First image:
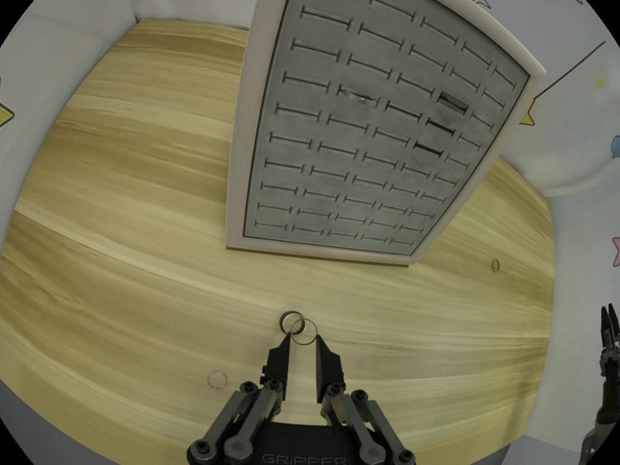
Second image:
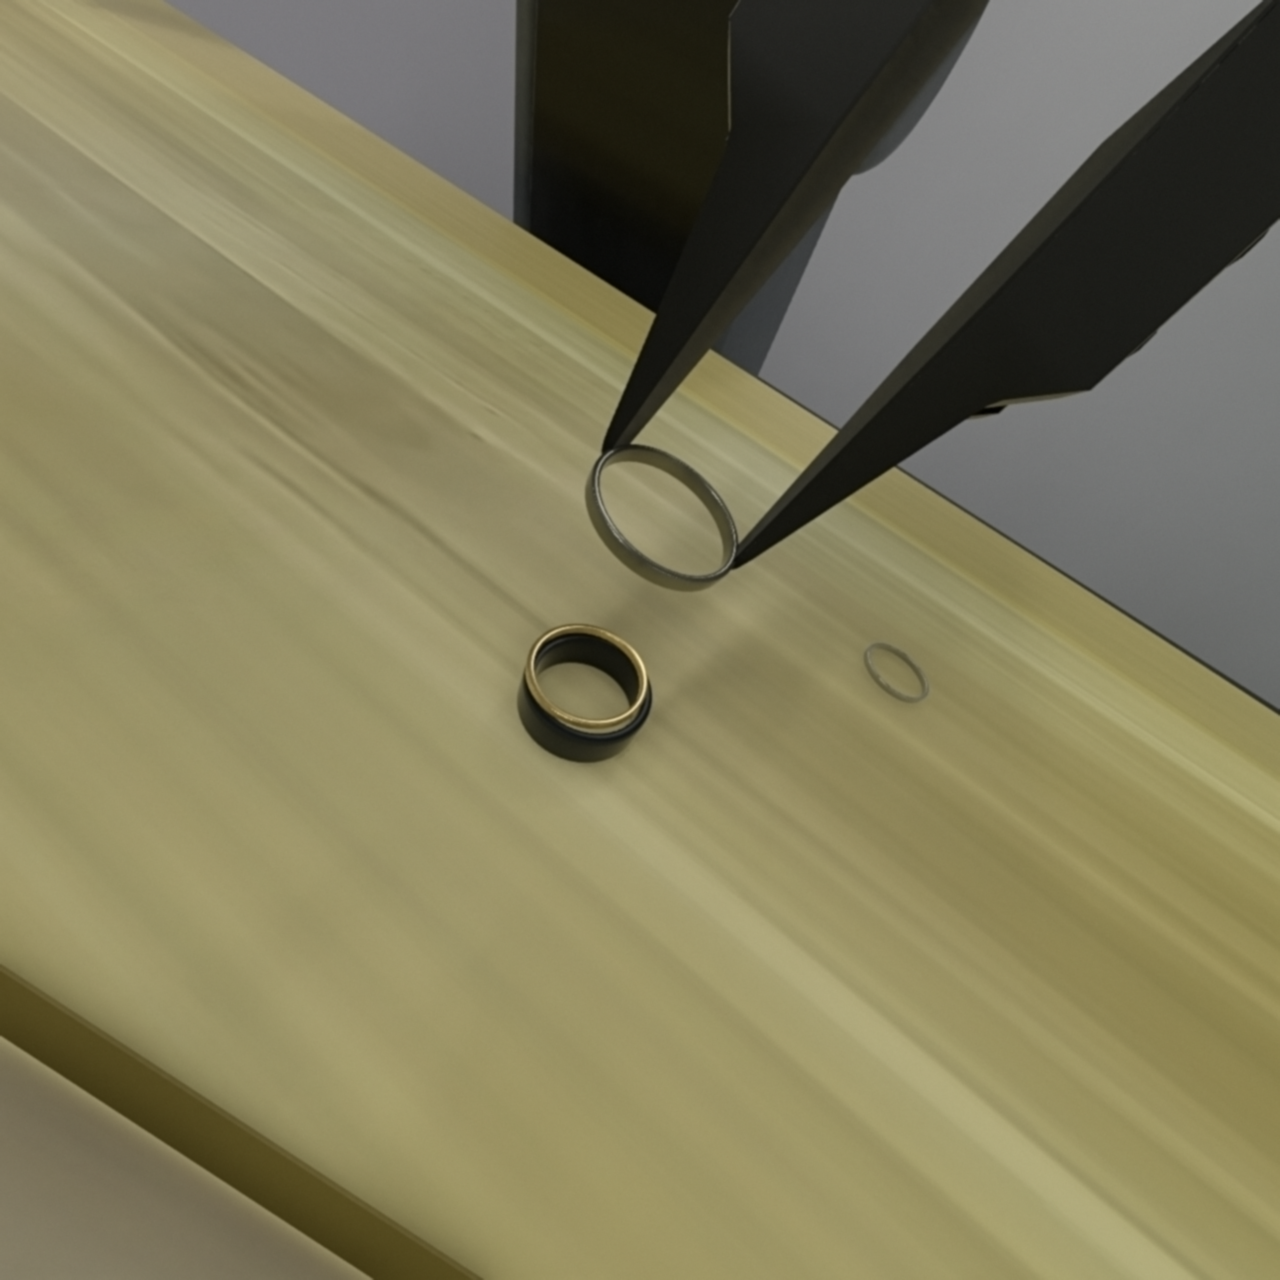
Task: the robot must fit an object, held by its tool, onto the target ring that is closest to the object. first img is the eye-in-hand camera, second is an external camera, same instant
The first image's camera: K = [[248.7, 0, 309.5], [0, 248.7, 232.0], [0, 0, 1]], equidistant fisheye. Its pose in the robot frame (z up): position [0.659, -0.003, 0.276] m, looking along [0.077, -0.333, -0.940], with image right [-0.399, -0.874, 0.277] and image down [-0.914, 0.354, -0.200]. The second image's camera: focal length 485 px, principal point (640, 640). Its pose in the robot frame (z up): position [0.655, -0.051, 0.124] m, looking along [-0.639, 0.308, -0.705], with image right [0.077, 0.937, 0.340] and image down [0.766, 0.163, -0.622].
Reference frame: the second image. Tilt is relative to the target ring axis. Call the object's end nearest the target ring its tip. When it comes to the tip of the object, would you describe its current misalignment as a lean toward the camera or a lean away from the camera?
Away
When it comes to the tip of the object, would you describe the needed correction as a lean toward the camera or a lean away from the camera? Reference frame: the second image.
Toward
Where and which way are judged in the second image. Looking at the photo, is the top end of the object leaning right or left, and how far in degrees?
Right, 12°
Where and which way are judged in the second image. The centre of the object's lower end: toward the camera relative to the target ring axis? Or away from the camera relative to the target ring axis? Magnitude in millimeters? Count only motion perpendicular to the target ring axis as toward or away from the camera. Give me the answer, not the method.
0 mm
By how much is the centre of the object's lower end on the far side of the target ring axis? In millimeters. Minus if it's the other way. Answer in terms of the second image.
0
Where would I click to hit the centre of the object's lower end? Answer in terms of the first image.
(303, 331)
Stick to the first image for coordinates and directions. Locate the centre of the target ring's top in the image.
(295, 324)
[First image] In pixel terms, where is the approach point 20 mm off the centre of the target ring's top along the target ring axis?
(300, 328)
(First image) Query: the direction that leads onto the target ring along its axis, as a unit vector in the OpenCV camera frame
[-0.28, 0.20, 0.94]
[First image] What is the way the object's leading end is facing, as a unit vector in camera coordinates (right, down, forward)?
[-0.07, 0.30, 0.95]
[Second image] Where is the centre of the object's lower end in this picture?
(660, 521)
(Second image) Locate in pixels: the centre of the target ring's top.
(589, 669)
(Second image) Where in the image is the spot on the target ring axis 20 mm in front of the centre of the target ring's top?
(627, 588)
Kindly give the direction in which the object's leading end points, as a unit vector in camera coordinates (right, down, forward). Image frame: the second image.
[-0.48, 0.45, 0.75]
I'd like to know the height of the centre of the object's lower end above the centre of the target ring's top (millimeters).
32 mm
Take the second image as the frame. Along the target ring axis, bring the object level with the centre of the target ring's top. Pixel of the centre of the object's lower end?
(592, 669)
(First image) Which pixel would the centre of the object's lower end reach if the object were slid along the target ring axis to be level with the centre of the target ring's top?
(294, 325)
